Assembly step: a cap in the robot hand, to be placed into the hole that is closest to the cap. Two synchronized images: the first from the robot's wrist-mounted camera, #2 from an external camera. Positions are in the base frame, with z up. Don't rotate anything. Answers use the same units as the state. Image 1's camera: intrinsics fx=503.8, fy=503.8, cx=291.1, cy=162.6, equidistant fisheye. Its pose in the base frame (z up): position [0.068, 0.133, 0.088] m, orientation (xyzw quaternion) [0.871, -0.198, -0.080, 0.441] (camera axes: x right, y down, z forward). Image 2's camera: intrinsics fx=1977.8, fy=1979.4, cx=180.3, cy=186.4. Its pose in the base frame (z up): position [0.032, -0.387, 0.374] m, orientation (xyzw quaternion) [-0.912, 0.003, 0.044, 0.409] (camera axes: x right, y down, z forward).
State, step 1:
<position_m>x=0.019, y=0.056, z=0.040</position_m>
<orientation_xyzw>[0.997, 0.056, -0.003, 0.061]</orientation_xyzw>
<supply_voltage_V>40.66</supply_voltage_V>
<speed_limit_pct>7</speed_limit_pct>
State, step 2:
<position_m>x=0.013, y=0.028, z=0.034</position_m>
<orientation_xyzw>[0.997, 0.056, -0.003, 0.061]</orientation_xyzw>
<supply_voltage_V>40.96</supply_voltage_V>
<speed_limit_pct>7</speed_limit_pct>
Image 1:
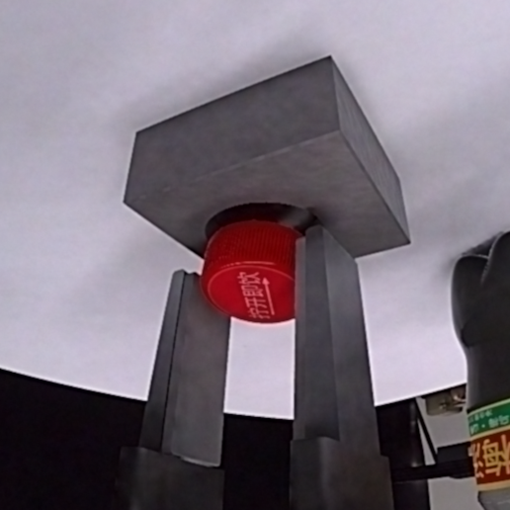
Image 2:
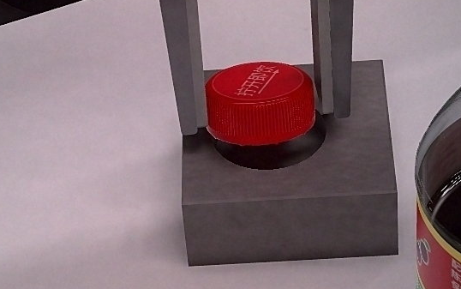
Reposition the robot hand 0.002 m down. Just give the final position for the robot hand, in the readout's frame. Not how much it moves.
x=0.013, y=0.028, z=0.032
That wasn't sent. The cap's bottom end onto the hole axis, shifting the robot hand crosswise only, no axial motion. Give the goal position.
x=0.015, y=0.031, z=0.034
